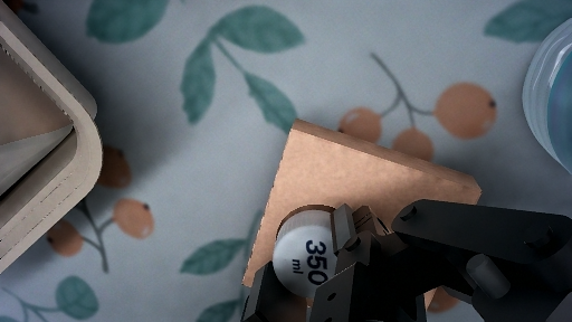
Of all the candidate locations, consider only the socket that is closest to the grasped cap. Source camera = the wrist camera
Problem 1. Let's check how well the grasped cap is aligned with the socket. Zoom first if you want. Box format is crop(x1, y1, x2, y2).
crop(250, 170, 390, 310)
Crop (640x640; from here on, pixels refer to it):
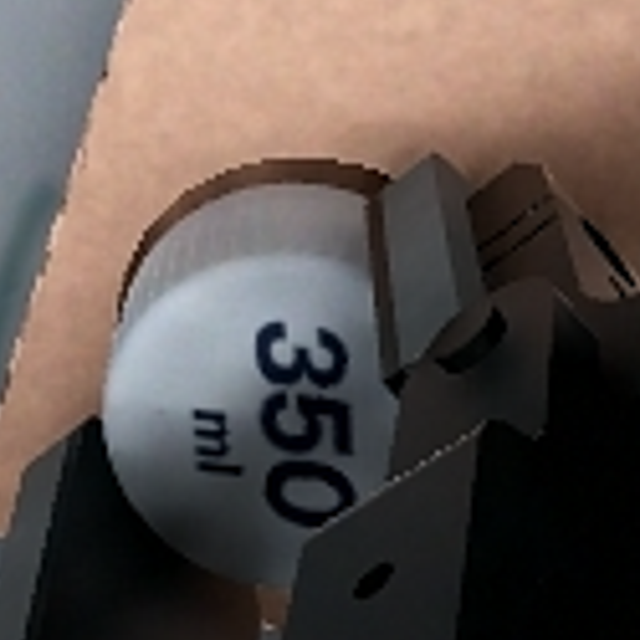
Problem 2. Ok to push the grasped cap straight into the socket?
Yes. It's lined up and straight, so slide it straight in.
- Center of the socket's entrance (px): [306, 334]
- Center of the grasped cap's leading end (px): [297, 346]
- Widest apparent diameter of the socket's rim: 384 px
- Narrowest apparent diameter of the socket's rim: 343 px
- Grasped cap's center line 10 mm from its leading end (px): [291, 404]
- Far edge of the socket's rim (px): [279, 500]
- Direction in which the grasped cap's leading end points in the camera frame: [0.10, -0.30, 0.95]
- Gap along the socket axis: 2.2 mm
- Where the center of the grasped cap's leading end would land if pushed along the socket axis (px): [299, 334]
